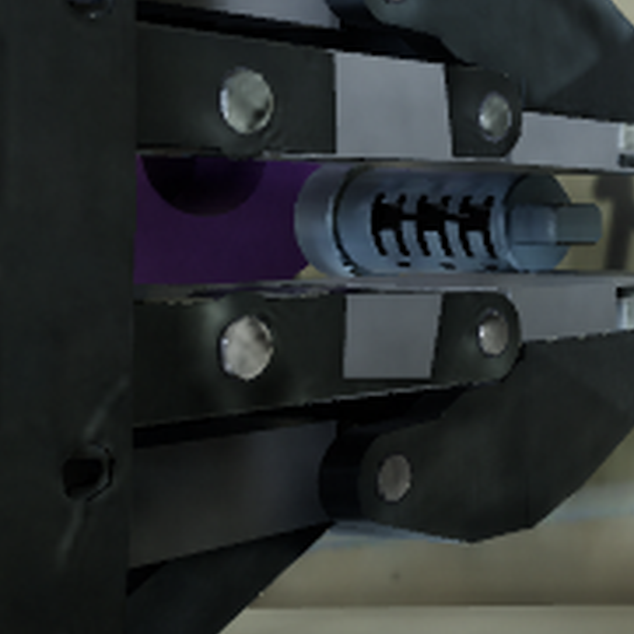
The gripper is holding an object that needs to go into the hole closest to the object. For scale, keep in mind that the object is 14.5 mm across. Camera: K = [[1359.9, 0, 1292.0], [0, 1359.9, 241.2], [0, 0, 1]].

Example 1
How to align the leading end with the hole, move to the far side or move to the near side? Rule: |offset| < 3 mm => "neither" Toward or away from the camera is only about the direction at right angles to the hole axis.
Far side
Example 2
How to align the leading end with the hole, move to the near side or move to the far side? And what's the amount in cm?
0.45 cm to the far side
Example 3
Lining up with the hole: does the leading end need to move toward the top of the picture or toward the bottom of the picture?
Up
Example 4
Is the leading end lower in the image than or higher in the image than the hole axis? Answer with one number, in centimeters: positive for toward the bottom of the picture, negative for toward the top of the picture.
0.84
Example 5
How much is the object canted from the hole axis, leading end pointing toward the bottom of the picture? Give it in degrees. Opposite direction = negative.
0.4
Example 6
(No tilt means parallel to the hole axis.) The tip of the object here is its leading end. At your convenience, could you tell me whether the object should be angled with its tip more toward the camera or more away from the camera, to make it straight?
Toward
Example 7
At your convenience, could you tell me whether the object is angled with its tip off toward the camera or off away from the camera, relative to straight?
Away
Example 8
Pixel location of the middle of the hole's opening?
(206, 147)
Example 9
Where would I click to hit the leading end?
(344, 219)
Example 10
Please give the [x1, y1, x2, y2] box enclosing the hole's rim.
[140, 77, 266, 216]
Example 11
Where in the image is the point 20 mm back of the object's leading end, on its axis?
(494, 222)
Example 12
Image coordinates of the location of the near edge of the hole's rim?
(139, 143)
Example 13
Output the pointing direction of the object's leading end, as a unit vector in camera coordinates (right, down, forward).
[-0.99, -0.02, 0.16]
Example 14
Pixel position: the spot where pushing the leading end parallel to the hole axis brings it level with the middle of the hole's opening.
(172, 214)
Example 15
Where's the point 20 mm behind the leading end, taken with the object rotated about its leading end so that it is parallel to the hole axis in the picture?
(499, 223)
